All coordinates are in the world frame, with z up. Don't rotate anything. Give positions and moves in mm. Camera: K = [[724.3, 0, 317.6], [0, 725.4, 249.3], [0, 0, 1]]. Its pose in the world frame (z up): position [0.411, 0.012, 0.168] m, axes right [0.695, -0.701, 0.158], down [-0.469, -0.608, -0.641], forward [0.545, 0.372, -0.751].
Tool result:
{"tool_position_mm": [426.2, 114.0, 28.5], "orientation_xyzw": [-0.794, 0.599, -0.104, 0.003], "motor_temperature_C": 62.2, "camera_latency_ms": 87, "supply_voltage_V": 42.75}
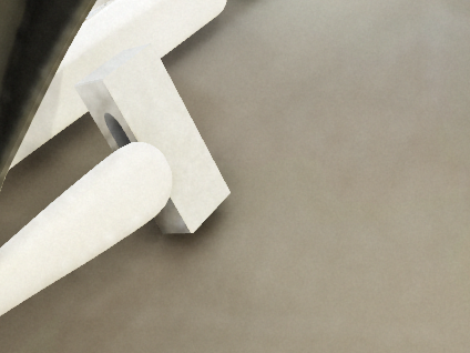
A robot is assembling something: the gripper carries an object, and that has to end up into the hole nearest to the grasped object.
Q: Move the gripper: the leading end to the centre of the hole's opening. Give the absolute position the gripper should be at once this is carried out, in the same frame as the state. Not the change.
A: [422.6, 128.1, 26.0]
